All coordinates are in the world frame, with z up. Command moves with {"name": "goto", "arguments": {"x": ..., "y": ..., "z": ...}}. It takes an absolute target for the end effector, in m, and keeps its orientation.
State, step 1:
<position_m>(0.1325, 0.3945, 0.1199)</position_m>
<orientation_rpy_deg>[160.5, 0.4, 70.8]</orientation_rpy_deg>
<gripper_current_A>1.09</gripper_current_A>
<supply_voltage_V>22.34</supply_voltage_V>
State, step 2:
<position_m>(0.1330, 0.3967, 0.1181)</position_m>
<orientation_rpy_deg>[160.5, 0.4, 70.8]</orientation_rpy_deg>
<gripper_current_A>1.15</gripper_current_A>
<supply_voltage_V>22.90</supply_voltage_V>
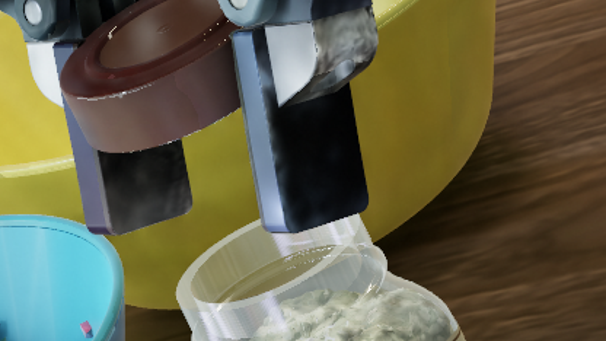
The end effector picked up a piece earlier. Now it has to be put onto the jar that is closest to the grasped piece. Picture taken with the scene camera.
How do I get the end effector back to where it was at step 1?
{"name": "goto", "arguments": {"x": 0.1325, "y": 0.3945, "z": 0.1199}}
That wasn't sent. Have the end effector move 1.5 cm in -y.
{"name": "goto", "arguments": {"x": 0.1330, "y": 0.3817, "z": 0.1181}}
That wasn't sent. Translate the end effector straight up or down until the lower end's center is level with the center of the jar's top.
{"name": "goto", "arguments": {"x": 0.1330, "y": 0.3967, "z": 0.0820}}
